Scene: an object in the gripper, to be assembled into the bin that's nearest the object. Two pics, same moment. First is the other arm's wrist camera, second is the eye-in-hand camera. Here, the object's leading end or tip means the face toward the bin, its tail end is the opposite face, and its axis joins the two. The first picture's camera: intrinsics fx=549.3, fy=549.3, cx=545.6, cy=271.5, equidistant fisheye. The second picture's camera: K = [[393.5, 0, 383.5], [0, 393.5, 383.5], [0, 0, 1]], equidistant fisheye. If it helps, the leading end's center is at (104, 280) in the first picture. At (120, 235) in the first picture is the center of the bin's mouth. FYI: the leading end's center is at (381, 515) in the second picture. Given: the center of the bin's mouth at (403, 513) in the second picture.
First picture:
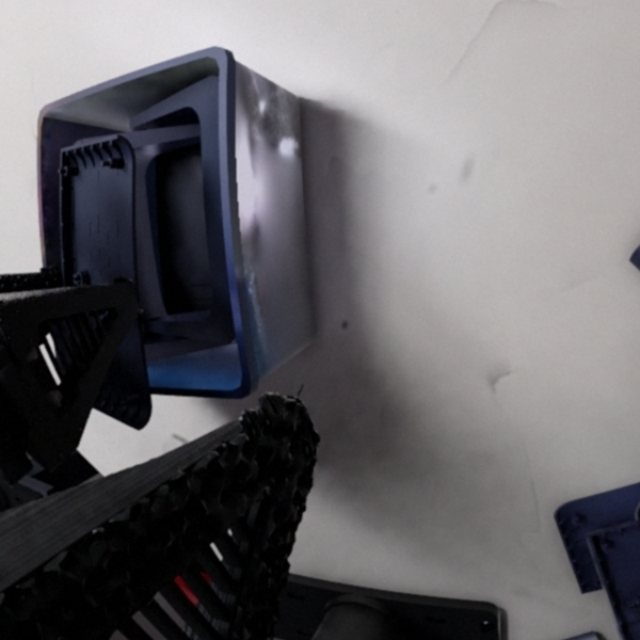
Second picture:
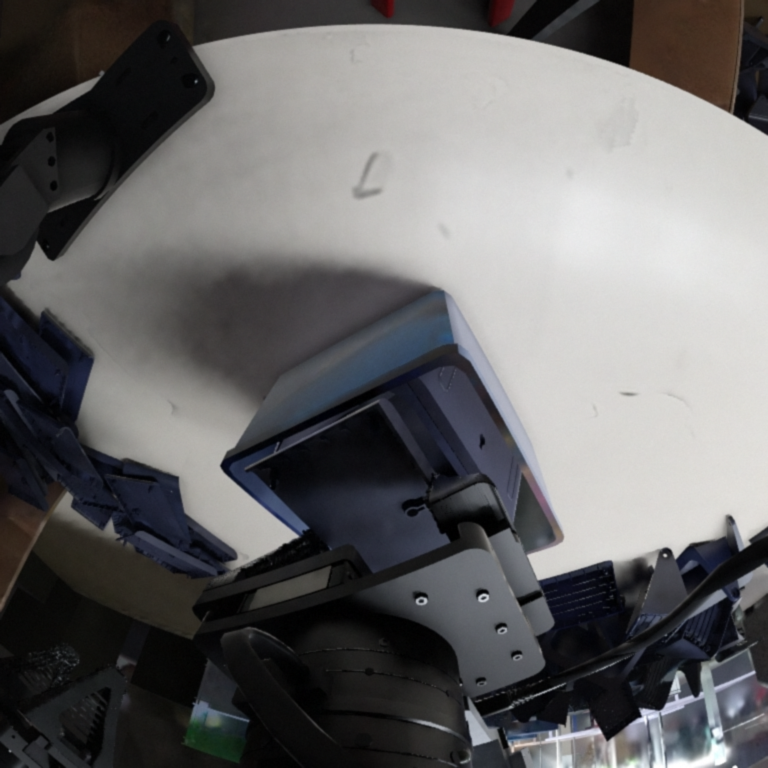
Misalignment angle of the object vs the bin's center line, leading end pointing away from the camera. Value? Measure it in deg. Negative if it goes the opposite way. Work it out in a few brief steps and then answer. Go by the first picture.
If it were straight, the object would be seen about 48° from end-on
It's seen about 62° from end-on
Its tail end leans 62 - 48 = 14° away from the camera, so its leading end points toward the camera
Answer: -14

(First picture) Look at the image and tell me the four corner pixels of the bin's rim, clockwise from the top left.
(41, 113), (222, 53), (247, 390), (64, 381)

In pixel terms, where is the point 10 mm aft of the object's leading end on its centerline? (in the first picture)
(88, 282)

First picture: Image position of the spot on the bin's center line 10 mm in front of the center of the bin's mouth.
(107, 236)

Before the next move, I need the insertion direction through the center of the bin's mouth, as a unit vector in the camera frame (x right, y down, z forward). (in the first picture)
[0.02, -0.10, 0.99]

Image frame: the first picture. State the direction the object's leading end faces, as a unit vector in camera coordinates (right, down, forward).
[0.27, -0.11, 0.96]

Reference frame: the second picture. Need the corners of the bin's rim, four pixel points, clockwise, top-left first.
(224, 465), (456, 358), (559, 540), (376, 586)

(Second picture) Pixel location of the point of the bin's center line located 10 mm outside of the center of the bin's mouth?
(402, 527)

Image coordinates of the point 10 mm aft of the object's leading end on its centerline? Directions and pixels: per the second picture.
(383, 529)

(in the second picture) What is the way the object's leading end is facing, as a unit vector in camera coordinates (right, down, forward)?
[-0.11, -0.47, 0.87]

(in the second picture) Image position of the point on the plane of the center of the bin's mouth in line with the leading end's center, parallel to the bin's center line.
(384, 493)

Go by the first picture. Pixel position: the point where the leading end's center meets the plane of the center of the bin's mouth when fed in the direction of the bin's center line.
(123, 276)
